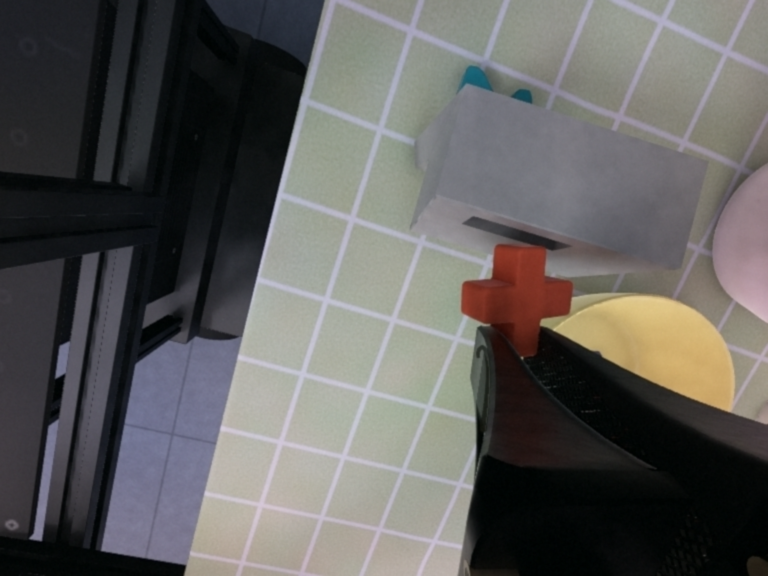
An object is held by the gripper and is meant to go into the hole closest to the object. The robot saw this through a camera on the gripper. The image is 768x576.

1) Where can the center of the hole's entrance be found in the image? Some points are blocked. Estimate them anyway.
[515, 234]

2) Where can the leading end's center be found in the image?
[519, 244]

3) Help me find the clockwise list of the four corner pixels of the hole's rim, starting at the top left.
[461, 224], [473, 215], [574, 246], [551, 251]

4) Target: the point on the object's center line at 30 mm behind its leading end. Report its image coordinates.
[512, 341]

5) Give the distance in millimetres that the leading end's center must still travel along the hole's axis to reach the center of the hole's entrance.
3.9 mm

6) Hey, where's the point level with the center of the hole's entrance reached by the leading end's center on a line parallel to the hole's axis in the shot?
[523, 232]

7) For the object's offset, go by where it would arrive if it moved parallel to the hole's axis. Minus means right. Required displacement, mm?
2.1 mm

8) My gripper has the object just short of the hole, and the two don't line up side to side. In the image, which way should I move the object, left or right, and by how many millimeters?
Left, 2.1 mm

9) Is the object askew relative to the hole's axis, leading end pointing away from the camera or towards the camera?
towards

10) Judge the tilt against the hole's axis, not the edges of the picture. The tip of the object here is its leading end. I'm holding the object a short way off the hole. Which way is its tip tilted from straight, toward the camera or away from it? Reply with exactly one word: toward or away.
toward

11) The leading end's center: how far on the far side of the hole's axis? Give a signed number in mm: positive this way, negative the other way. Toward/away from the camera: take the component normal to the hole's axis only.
-4.6

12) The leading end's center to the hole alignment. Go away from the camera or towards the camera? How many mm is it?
away, 4.6 mm

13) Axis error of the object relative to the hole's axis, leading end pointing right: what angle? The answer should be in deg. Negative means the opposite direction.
-10.9

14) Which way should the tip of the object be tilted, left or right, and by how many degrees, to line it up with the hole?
Right, 10.9 degrees

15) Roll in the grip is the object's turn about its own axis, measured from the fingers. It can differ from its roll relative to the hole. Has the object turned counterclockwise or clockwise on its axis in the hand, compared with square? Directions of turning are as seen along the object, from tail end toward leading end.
clockwise

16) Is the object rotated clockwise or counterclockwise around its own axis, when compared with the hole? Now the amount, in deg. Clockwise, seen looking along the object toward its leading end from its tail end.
clockwise, 18.4 degrees

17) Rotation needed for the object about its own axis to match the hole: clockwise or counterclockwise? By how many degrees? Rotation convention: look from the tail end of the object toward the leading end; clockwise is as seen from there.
counterclockwise, 18.4 degrees

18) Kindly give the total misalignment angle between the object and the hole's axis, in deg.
21.0 degrees
